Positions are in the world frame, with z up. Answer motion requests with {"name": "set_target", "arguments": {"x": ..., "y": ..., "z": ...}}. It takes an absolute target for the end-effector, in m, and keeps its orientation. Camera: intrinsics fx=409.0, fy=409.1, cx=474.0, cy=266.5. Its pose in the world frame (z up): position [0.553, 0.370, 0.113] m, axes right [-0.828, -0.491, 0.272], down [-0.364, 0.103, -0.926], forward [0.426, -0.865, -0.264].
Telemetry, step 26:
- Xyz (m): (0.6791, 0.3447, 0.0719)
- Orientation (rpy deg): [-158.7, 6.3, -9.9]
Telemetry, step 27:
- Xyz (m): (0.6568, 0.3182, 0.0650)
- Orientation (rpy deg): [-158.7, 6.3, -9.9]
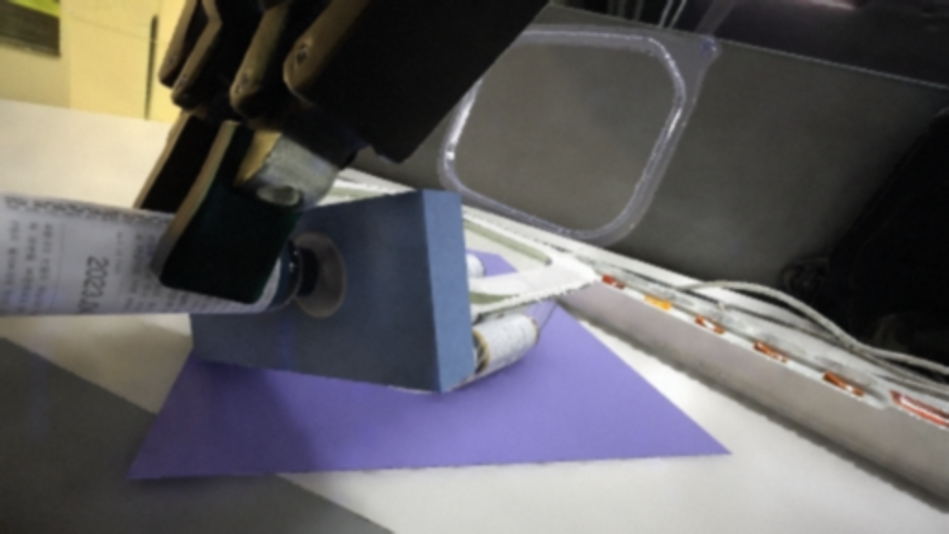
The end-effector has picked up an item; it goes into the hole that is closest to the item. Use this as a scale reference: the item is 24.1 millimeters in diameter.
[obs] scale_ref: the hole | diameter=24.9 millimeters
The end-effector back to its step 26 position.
{"name": "set_target", "arguments": {"x": 0.6791, "y": 0.3447, "z": 0.0719}}
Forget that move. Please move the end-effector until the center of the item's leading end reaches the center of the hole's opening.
{"name": "set_target", "arguments": {"x": 0.6549, "y": 0.3152, "z": 0.0645}}
